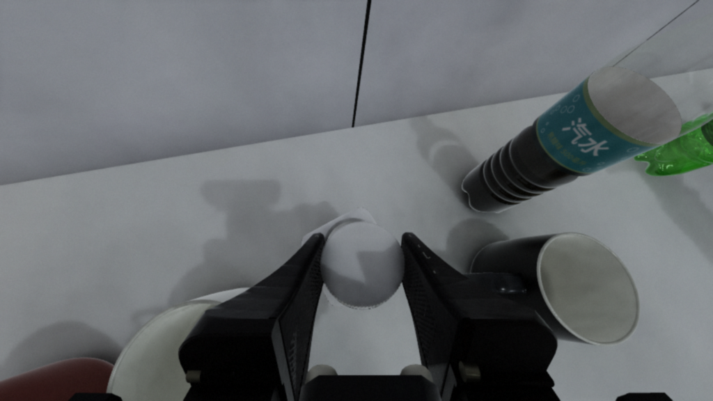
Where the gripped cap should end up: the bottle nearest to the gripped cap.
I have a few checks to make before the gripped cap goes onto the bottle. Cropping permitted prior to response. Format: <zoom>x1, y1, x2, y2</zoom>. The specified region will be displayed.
<zoom>250, 180, 420, 350</zoom>
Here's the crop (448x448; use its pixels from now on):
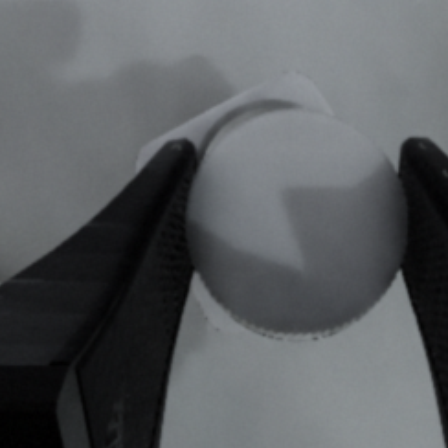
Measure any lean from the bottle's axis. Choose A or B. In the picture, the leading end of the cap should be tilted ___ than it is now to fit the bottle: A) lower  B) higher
B
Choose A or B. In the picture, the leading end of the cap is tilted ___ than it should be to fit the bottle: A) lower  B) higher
A
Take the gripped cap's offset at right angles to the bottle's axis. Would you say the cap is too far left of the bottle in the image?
No
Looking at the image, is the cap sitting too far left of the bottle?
No
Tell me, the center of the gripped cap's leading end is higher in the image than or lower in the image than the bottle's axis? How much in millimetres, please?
lower, 12.0 mm
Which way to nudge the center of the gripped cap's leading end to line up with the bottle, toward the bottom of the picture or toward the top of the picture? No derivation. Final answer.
up
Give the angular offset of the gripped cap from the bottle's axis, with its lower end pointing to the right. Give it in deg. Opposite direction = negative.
6
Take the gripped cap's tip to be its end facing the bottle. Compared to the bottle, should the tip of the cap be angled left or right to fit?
Left.
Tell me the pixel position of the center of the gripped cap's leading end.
(295, 229)
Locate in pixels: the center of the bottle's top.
(273, 177)
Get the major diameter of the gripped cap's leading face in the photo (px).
208 px
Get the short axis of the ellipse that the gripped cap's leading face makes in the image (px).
202 px
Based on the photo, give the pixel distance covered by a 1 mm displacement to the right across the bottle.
4.4
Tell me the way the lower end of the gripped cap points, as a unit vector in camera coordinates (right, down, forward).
[0.01, 0.47, 0.88]
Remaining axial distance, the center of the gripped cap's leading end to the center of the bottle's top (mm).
Hard to tell when looking along the axis: about 7 to 22 mm. A side view would help.
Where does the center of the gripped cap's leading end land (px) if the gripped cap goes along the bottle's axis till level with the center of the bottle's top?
(290, 232)
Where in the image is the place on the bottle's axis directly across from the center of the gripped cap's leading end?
(277, 171)
